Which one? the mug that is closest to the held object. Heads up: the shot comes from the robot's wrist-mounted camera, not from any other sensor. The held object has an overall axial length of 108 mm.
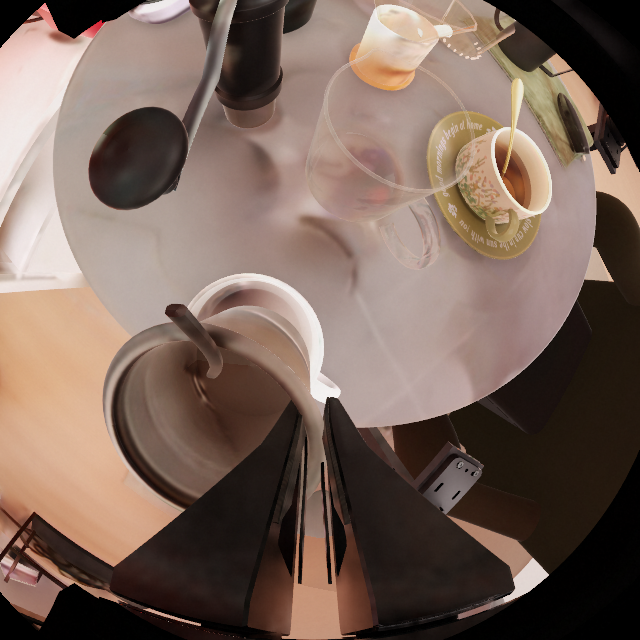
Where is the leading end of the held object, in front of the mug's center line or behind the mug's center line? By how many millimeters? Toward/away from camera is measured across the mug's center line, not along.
behind, 2.1 mm
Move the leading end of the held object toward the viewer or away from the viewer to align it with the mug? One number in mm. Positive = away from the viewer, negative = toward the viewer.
-2.1
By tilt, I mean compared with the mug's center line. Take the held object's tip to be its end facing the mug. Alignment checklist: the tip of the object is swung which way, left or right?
right
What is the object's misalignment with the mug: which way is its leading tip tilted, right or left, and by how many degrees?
Right, 7 degrees
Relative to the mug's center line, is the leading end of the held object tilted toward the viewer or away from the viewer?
toward
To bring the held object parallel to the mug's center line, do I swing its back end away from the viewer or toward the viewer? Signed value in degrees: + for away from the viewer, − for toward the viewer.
-5
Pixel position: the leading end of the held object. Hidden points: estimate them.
x=250, y=364
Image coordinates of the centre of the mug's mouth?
x=248, y=350
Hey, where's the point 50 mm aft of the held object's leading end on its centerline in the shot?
x=227, y=401
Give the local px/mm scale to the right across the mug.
1.5
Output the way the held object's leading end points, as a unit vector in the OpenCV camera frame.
[-0.02, -0.18, 0.98]
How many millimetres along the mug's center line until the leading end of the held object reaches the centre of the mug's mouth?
Unclear at this size: roughly 13 to 34 mm. A closer look would settle it.
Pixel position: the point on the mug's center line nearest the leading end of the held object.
x=245, y=359
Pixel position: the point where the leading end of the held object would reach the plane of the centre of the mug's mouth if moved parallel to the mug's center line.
x=253, y=355
